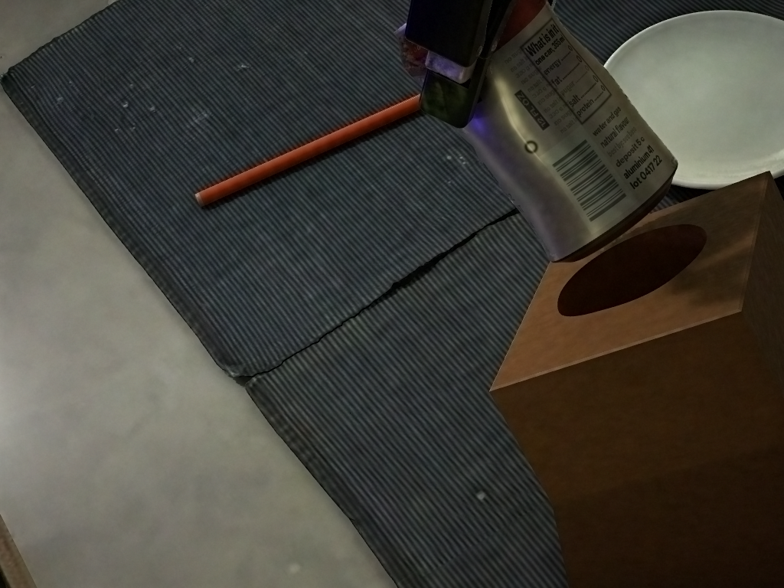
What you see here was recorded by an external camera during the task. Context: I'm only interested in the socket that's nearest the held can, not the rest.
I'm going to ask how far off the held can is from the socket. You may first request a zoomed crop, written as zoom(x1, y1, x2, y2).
zoom(304, 0, 784, 480)
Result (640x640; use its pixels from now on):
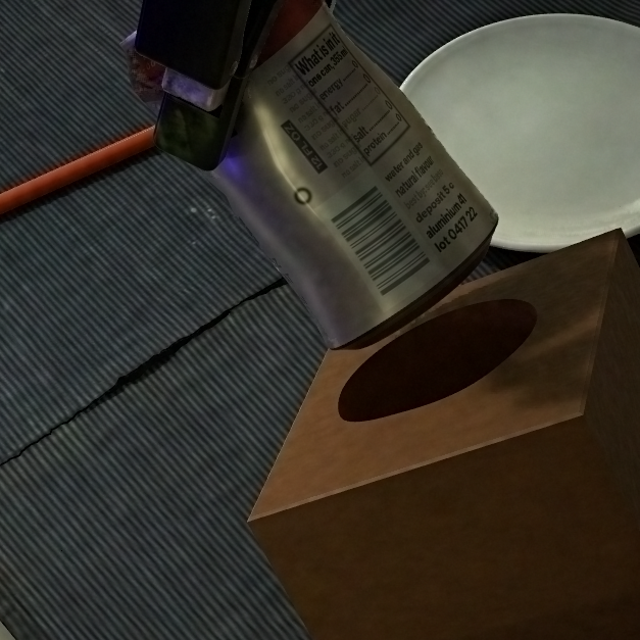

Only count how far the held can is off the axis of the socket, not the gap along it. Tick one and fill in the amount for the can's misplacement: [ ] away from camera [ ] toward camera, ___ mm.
Away from camera, 10.7 mm

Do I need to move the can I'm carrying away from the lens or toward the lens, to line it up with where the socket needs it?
I need to move it toward the lens.

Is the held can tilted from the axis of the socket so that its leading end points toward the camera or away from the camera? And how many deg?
Toward, 6°

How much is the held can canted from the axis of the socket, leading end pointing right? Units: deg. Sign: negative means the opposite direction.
11

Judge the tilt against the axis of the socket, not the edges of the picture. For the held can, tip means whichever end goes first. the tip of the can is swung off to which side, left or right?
right
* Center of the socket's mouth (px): (433, 359)
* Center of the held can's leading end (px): (421, 296)
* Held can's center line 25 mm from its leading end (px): (373, 235)
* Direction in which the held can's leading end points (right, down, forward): [0.63, 0.76, 0.15]
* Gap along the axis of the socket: 16.9 mm
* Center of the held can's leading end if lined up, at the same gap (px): (410, 314)
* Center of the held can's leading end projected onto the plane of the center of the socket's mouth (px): (443, 340)
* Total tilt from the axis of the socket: 13°
